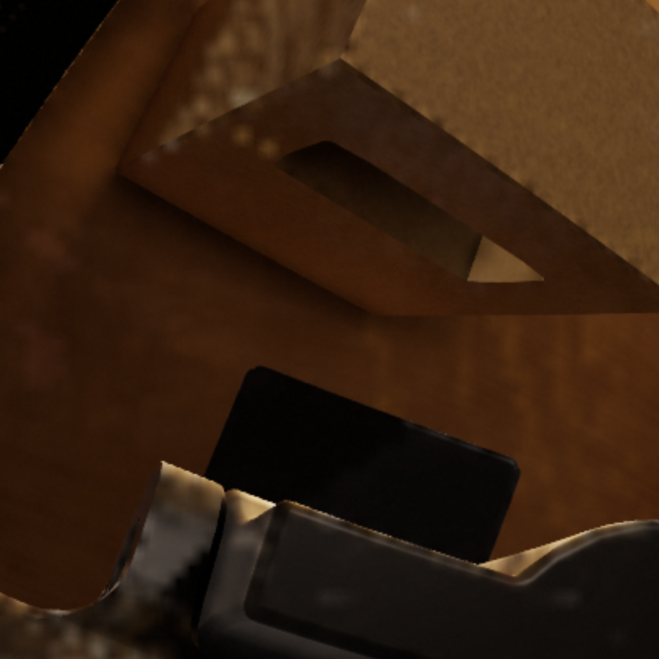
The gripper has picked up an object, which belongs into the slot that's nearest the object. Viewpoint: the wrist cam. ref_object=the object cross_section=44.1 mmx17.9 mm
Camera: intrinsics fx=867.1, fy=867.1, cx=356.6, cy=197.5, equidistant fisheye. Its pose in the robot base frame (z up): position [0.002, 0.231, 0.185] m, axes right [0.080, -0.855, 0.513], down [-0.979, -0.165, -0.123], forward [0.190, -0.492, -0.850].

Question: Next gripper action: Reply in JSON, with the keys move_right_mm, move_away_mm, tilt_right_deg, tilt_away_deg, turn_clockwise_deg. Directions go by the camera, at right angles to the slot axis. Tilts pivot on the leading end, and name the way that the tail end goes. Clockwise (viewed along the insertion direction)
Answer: {"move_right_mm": -7.5, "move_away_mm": 0.4, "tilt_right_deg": 1, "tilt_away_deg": -3, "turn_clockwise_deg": 38}
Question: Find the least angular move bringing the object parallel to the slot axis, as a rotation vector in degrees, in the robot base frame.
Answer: [1, 2, -1]
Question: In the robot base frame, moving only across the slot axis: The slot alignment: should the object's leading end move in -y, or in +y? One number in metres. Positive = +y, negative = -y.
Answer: 0.0058
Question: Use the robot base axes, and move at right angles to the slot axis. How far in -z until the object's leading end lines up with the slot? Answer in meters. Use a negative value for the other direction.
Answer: 0.0043
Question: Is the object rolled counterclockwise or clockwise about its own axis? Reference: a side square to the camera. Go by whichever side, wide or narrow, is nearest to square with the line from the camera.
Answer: Counterclockwise
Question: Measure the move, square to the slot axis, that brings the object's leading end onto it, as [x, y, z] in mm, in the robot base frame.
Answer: [2.0, 5.8, -4.3]
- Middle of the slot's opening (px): (410, 221)
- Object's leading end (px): (387, 416)
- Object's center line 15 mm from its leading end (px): (353, 505)
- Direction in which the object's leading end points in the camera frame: [0.36, -0.89, 0.29]
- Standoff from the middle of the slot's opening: 0.0321 m
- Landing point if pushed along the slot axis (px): (453, 235)
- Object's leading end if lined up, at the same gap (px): (342, 400)
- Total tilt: 2.7°
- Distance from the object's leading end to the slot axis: 0.0075 m
